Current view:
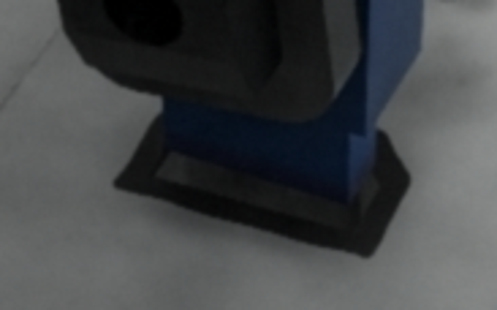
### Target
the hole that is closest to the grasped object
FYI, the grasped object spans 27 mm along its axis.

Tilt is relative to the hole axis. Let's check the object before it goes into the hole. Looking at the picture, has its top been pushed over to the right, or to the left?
Right
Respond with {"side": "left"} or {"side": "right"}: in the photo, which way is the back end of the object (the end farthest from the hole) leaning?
{"side": "right"}
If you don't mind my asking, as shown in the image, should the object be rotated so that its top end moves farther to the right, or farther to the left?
Its top end should move 2° farther to the left.
